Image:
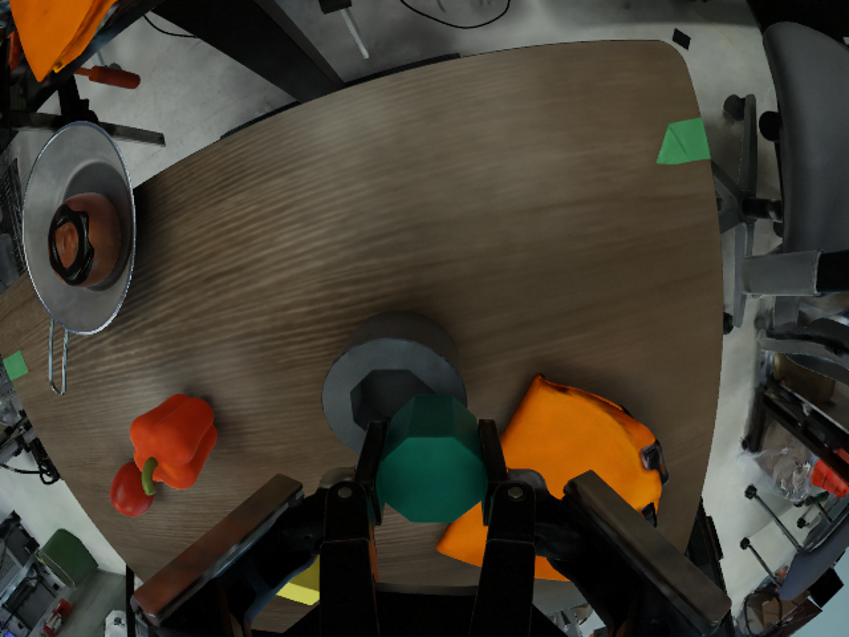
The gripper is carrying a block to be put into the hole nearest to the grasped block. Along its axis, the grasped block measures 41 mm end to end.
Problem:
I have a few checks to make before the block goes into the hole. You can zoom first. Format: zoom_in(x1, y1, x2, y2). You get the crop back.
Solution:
zoom_in(320, 270, 610, 560)
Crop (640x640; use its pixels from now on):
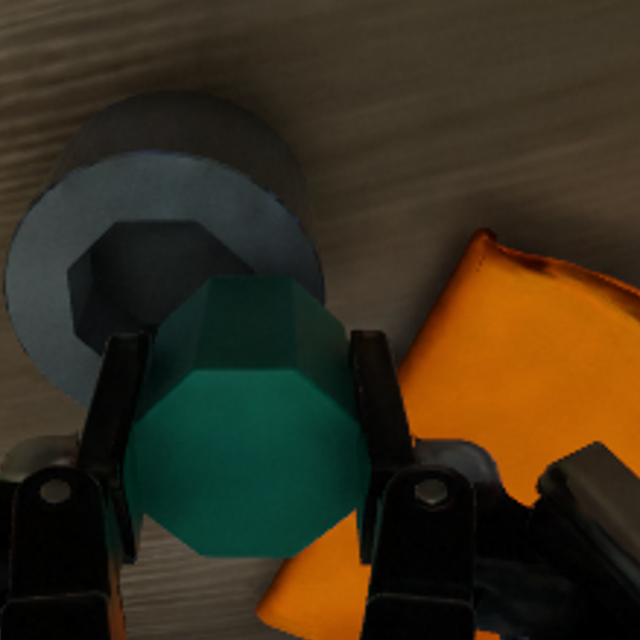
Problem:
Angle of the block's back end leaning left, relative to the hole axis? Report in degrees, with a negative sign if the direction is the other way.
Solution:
2
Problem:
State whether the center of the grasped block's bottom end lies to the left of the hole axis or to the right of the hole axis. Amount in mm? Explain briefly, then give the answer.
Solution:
Leading end at [252, 359], hole at [161, 304]
Gap along the axis ≈ 5.1 mm
Pushed straight in, it lands at [252, 345]
Its miss has a component of 93.7 px right
Scale that way ≈ 4.94 px/mm
Offset = 93.7 / 4.94 = 19.0 mm
Answer: 19.0 mm right
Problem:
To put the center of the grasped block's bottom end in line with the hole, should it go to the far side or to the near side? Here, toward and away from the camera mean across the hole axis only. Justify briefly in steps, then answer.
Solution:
Leading end at [252, 359], hole at [161, 304]
Gap along the axis ≈ 5.1 mm
Pushed straight in, it lands at [252, 345]
Its miss has a component of 32.8 px to the far side
Scale that way ≈ 4.13 px/mm
Offset = 32.8 / 4.13 = 7.9 mm
Answer: Near side
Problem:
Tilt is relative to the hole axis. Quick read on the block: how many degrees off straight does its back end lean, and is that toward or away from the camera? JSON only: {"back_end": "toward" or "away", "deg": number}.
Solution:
{"back_end": "toward", "deg": 8}
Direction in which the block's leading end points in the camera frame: [0.04, -0.16, 0.99]
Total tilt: 8°
